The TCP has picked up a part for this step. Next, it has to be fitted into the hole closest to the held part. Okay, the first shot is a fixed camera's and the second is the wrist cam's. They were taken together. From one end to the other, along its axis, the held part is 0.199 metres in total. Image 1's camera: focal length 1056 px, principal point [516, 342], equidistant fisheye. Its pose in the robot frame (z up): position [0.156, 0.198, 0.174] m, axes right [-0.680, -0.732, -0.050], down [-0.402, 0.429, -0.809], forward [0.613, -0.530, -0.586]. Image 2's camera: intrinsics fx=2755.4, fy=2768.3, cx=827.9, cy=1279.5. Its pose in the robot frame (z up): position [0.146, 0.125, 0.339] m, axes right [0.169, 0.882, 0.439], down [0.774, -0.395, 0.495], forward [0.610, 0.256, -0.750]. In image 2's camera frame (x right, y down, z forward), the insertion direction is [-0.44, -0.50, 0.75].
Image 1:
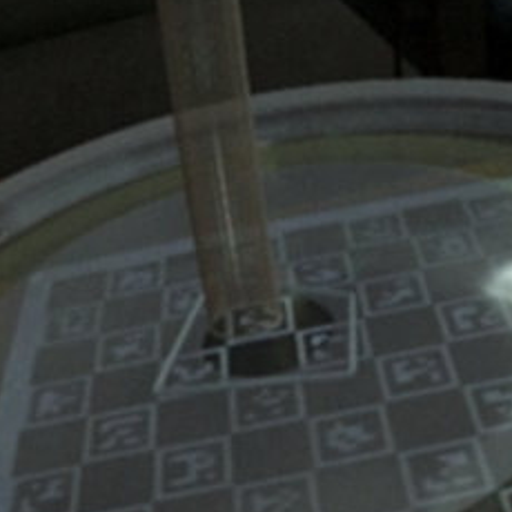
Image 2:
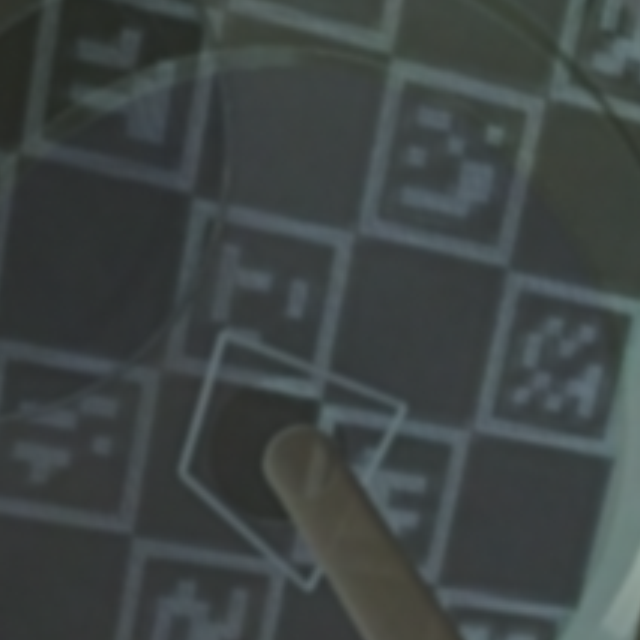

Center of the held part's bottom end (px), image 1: [246, 322]
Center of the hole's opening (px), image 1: [247, 328]
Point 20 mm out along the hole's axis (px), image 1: [197, 99]
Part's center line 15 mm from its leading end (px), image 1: [217, 144]
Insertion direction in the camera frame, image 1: [0.05, 0.81, 0.59]
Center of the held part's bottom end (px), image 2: [302, 462]
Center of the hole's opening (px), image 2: [299, 461]
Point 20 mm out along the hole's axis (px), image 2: [380, 537]
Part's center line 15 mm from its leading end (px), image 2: [349, 538]
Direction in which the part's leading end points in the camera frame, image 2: [-0.37, -0.58, 0.72]
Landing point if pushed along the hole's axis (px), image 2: [299, 459]
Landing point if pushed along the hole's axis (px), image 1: [247, 329]

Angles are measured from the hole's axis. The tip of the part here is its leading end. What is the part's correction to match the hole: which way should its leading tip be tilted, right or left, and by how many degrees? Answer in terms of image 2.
Left, 4 degrees

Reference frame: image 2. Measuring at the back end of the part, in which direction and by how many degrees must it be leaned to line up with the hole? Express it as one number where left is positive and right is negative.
-4°

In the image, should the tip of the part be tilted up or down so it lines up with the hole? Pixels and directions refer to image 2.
down

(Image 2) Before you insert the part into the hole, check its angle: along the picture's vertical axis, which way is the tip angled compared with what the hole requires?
Up

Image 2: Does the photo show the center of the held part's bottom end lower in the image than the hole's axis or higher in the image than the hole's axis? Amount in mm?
0 mm
